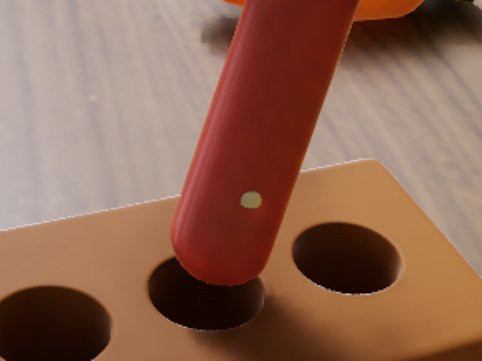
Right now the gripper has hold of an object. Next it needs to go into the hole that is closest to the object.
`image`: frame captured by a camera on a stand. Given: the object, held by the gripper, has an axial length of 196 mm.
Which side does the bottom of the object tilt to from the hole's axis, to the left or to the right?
Left

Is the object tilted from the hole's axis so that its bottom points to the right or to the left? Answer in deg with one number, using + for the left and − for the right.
+13

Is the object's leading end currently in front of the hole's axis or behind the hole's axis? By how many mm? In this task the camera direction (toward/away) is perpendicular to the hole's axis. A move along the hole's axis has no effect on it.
0.3 mm in front

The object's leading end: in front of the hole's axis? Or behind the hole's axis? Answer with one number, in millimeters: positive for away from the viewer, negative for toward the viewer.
-0.3

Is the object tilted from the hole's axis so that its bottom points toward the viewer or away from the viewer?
Toward

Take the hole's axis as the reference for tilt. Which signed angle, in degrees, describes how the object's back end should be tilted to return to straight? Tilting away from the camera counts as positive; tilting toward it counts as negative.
-7°
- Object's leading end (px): (209, 270)
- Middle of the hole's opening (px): (206, 290)
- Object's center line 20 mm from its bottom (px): (247, 171)
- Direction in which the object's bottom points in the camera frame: [-0.35, 0.72, 0.60]
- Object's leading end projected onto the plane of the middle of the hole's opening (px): (208, 291)
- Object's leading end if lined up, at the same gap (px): (208, 269)
